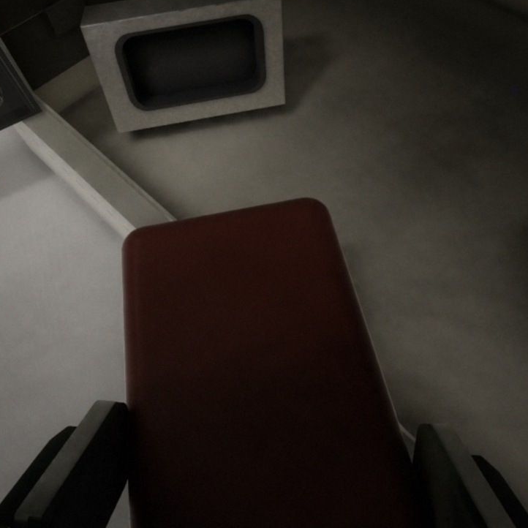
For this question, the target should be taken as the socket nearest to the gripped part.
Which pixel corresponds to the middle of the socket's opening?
(194, 65)

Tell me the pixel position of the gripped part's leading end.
(227, 232)

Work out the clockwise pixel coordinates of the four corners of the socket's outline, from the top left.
(116, 38), (256, 16), (261, 88), (138, 109)

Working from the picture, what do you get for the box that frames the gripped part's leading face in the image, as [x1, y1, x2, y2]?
[127, 191, 314, 267]

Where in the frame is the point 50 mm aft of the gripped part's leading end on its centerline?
(253, 382)

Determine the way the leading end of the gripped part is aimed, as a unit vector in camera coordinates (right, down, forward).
[-0.17, -0.85, 0.50]

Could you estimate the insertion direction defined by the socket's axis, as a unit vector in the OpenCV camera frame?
[-0.17, -0.71, 0.68]

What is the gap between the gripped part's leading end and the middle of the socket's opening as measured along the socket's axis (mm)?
118 mm

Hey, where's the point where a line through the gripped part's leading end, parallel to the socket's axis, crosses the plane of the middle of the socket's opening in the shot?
(195, 74)

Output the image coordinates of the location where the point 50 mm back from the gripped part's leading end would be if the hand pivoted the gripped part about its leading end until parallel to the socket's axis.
(253, 366)

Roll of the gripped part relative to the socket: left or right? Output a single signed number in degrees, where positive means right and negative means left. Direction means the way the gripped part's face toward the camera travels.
-1

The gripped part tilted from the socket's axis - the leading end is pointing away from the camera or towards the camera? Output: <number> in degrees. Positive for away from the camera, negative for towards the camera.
-13

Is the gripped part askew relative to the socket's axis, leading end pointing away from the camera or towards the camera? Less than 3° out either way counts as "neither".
Towards

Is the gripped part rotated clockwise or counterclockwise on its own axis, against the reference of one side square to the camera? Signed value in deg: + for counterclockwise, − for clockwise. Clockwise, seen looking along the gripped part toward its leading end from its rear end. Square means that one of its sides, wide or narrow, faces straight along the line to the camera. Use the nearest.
1

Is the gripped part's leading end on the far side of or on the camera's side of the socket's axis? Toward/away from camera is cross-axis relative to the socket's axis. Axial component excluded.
Far side
